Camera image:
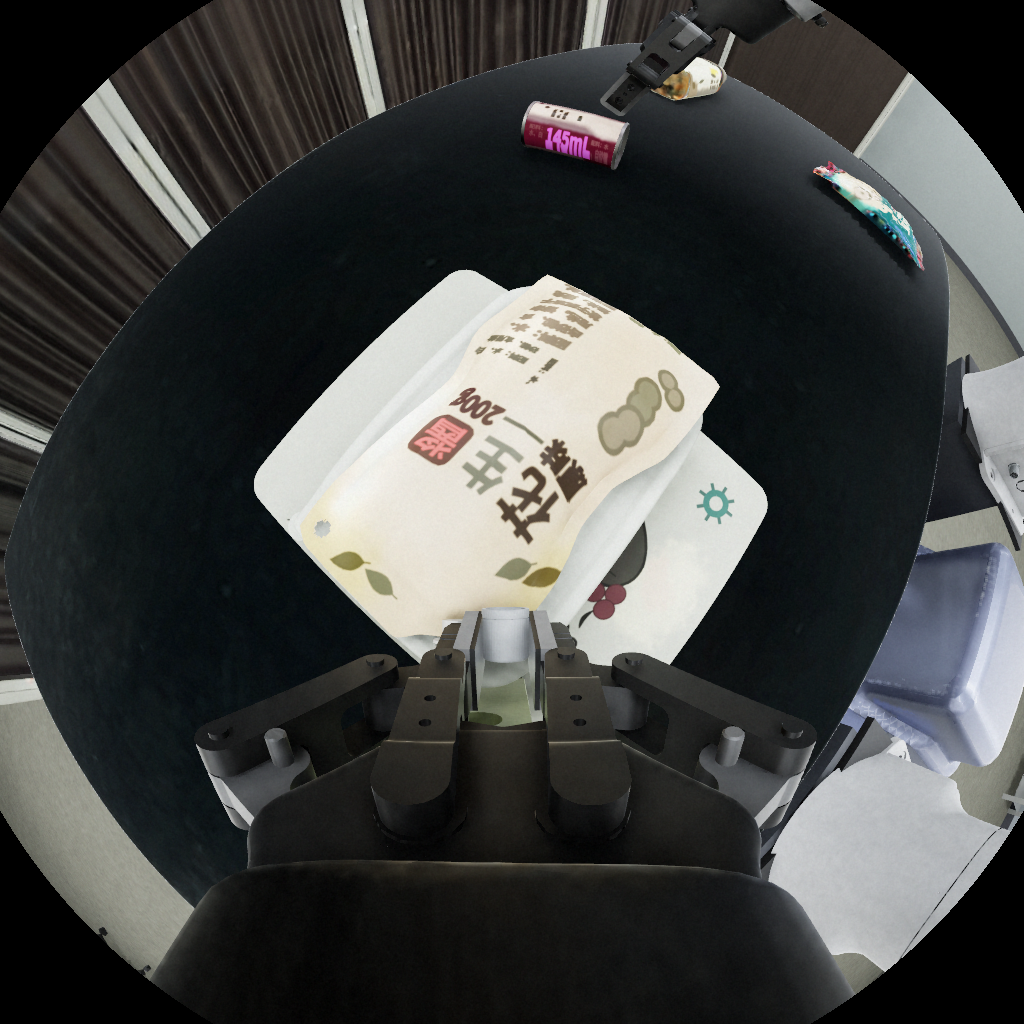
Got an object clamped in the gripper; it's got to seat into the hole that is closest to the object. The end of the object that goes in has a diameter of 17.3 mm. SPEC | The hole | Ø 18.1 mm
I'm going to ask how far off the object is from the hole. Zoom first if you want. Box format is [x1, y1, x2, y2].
[390, 570, 580, 760]
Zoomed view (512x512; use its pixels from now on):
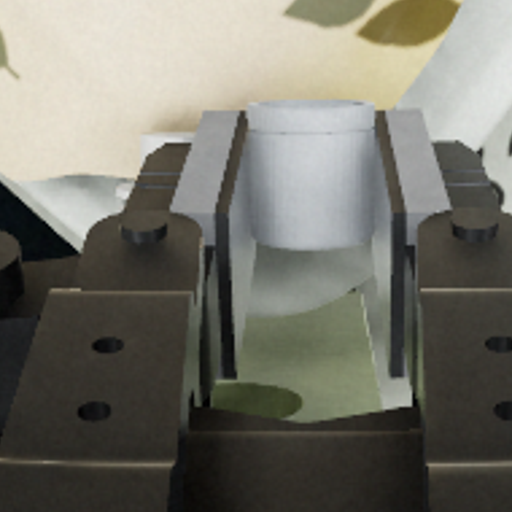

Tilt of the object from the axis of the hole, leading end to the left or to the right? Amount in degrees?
0.0°

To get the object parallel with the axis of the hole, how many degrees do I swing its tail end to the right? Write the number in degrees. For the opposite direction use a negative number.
0.0

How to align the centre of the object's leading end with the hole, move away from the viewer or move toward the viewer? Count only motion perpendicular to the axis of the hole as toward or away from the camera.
Toward

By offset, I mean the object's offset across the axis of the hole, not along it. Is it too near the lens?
No

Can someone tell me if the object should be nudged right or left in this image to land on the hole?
It should be nudged left.

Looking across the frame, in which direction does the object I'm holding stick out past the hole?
To the right.

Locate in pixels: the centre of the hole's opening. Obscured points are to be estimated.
[236, 402]

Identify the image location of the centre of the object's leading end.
[312, 239]

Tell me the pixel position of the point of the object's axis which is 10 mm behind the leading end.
[311, 168]

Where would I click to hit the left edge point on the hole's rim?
[170, 402]

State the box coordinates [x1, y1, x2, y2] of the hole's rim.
[169, 382, 303, 424]

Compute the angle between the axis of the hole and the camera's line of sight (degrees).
71.0°

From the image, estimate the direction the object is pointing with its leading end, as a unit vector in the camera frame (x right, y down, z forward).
[0.01, 0.99, -0.16]

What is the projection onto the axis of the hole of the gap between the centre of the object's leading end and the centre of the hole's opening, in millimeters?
23 mm

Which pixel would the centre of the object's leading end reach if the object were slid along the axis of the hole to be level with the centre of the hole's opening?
[314, 394]
